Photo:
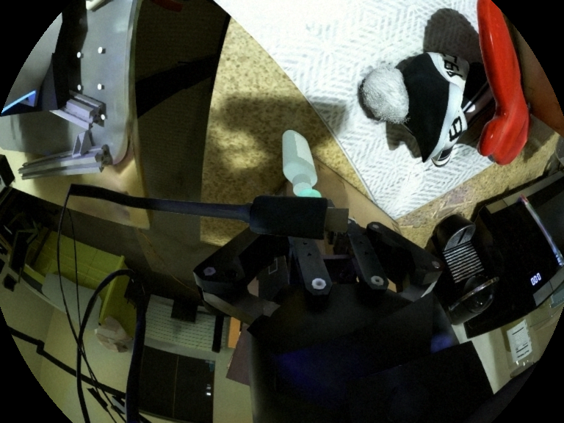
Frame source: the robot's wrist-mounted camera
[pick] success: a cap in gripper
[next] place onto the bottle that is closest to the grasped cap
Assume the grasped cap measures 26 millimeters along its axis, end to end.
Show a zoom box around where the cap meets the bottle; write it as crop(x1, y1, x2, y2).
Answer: crop(270, 160, 370, 260)
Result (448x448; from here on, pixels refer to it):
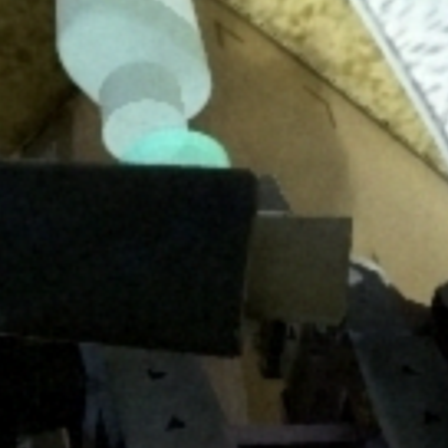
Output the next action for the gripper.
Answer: Move the cap 4.3 mm left. Then push it straight on.
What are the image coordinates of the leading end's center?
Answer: (172, 171)
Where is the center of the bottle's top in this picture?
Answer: (145, 133)
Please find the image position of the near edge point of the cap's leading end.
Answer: (166, 128)
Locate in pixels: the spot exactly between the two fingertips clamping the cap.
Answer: (175, 222)
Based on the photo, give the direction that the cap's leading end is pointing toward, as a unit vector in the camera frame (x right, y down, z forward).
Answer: [-0.02, -0.73, 0.68]
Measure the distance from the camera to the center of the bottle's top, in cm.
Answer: 19.0 cm
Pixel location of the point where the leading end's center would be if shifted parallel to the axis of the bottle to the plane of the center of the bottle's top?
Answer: (165, 129)
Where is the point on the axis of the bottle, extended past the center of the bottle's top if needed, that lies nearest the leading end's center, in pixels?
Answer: (151, 175)
